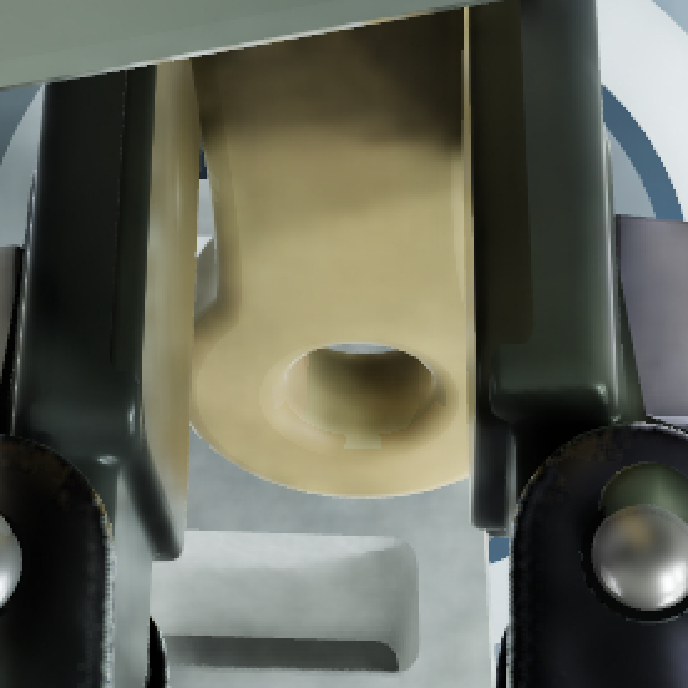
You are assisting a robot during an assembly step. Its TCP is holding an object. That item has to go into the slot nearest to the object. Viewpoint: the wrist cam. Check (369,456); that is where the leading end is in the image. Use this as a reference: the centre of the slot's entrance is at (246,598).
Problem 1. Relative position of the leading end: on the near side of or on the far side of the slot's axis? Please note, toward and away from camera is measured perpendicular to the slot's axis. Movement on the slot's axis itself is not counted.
near side

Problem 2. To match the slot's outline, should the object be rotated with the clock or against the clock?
against

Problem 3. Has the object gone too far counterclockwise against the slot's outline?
No

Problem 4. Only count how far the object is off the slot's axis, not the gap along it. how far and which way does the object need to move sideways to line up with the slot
9.5 mm left

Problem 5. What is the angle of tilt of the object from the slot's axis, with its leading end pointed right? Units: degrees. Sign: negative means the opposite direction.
7

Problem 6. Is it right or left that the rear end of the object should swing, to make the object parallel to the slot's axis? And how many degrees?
right, 7°
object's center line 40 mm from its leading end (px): (342,113)
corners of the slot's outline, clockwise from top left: (80,526), (417,538), (420,672), (63,662)
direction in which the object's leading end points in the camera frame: [0.03, 0.72, 0.69]
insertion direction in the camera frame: [-0.10, 0.72, 0.68]
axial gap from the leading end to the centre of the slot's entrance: 31.5 mm
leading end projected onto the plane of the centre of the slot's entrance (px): (341,651)
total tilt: 7°
